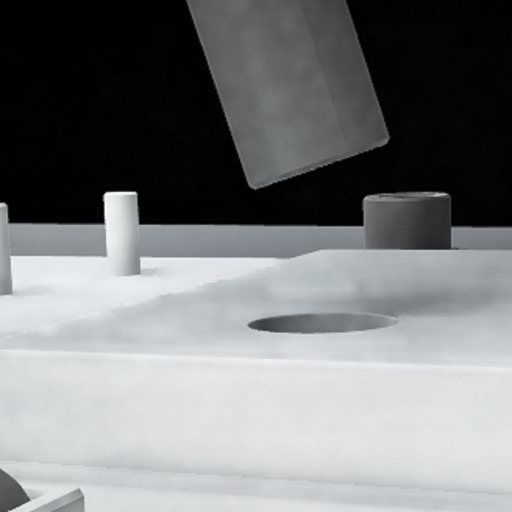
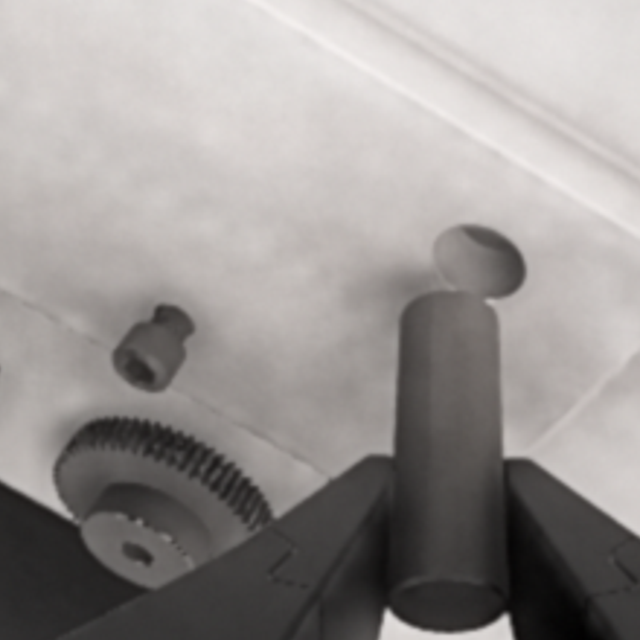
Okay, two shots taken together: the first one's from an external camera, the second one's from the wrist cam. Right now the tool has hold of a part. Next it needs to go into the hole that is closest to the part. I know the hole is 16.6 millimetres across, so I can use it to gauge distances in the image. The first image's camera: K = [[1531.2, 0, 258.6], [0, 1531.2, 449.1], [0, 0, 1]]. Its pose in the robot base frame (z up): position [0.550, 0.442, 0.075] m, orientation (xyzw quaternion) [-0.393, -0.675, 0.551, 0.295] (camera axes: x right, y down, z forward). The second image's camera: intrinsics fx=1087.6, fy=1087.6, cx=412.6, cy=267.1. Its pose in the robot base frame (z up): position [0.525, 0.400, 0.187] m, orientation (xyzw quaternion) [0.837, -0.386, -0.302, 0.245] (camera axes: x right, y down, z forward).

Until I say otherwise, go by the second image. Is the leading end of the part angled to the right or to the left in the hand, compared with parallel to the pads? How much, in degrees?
0°
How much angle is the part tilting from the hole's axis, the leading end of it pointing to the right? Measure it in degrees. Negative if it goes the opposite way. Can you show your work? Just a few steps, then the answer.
Leading end at [449, 321]
30 mm back along its center line: [448, 481]
If it were straight, that would be at [387, 464]
The difference has a component of 62.5 px to the right
At about 7.08 px/mm, that's 62.5 / 7.08 = 8.8 mm
Its back end leans asin(8.8 / 30) = 17° that way, so its leading end points to the left
=> -17
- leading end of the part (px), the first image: [320, 166]
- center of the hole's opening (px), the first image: [323, 321]
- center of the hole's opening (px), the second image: [477, 263]
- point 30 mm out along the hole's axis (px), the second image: [424, 388]
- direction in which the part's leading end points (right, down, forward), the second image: [0.03, -0.72, 0.69]
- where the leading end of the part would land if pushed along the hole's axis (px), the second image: [478, 253]
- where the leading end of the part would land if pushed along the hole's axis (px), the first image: [324, 324]
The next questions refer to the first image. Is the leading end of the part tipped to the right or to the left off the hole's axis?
right
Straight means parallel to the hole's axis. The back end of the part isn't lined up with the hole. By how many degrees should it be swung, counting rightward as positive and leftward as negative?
+17°
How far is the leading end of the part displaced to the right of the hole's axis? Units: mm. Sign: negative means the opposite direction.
0.1
